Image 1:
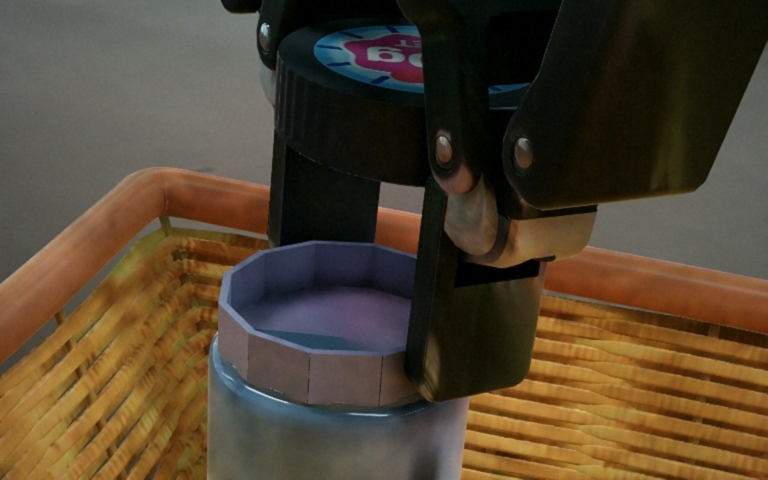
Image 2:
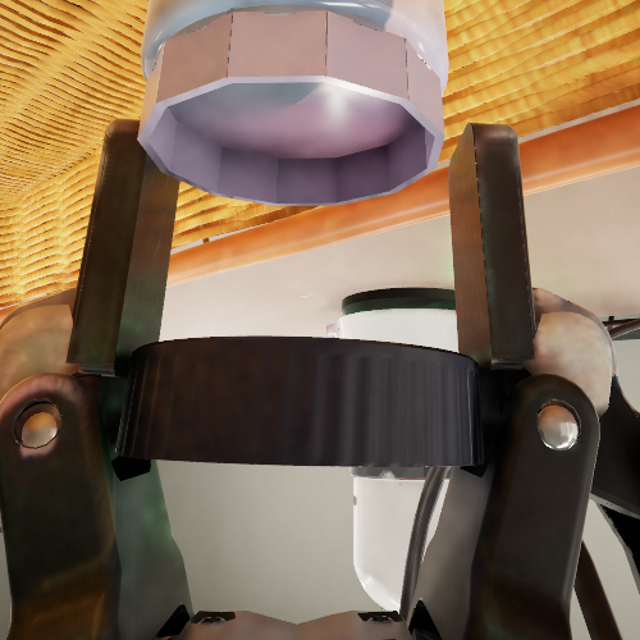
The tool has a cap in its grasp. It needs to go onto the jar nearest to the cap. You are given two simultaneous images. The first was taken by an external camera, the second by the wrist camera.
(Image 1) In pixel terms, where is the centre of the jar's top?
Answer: x=345, y=292

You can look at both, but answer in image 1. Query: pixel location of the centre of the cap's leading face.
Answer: x=420, y=131

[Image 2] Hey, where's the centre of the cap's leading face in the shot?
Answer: x=307, y=360

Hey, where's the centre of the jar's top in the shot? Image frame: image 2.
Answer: x=294, y=156

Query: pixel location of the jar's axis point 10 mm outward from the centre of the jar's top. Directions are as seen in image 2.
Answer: x=291, y=218

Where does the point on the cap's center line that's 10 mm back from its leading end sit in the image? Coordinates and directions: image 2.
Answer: x=304, y=431

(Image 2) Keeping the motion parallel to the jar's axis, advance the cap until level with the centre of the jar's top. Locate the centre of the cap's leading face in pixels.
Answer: x=312, y=191

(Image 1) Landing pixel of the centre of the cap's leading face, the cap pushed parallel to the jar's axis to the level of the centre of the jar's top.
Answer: x=407, y=274

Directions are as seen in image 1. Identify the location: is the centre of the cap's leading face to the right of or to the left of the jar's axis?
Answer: Right

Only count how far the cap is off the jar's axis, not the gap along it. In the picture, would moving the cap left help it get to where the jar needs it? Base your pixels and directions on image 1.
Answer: Yes

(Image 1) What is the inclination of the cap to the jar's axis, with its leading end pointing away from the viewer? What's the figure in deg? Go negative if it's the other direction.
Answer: +1

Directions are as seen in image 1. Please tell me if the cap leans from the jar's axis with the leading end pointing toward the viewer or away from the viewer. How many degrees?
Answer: Away, 1°

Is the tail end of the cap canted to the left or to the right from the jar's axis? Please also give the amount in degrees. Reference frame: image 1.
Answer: Right, 1°

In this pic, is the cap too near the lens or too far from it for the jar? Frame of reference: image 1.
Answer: Too far

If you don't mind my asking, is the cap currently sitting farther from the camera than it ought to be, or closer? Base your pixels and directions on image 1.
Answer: farther
